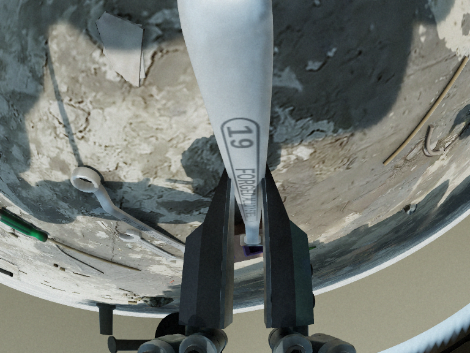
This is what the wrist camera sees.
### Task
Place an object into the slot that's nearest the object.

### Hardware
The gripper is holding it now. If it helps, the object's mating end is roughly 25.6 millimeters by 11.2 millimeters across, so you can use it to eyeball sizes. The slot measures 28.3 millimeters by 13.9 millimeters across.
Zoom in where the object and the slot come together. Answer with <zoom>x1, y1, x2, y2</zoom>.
<zoom>200, 190, 300, 290</zoom>
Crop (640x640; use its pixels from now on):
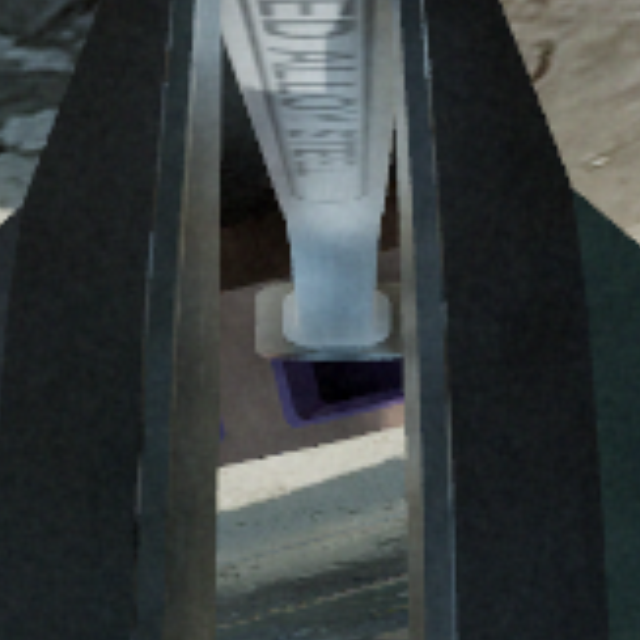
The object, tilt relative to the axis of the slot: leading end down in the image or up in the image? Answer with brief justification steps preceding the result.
Leading end at [338, 328]
50 mm back along its center line: [334, 297]
If it were straight, that would be at [284, 345]
The difference has a component of 47.6 px up in the image
At about 7.49 px/mm, that's 47.6 / 7.49 = 6.4 mm
Its back end leans asin(6.4 / 50) = 7° that way, so its leading end points down in the image
=> down
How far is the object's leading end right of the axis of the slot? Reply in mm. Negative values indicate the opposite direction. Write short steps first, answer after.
Leading end at [338, 328], slot at [362, 369]
Gap along the axis ≈ 21.7 mm
Pushed straight in, it lands at [354, 323]
Its miss has a component of 7.5 px left
Scale that way ≈ 5.4 px/mm
Offset = 7.5 / 5.4 = 1.4 mm
=> -1.4
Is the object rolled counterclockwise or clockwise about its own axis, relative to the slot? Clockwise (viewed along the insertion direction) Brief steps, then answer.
Across its leading end, its midline runs from [302, 328] to [373, 328]
Matched to the slot, that would run from [303, 336] to [372, 320]
So it's rolled about 13° clockwise
=> clockwise
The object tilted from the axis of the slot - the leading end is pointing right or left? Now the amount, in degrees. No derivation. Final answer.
left, 8°
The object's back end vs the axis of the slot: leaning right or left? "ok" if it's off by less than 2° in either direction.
right
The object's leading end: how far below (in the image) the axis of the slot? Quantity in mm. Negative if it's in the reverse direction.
-8.7
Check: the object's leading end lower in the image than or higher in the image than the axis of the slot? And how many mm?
higher, 8.7 mm
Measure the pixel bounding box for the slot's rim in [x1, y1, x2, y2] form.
[279, 314, 446, 422]
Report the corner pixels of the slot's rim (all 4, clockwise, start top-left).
[279, 351], [428, 314], [446, 386], [297, 422]
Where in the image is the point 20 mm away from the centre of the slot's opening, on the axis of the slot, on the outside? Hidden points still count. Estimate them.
[347, 378]
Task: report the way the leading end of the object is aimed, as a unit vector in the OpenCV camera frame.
[0.09, 0.38, 0.92]
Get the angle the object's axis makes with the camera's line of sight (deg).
5°
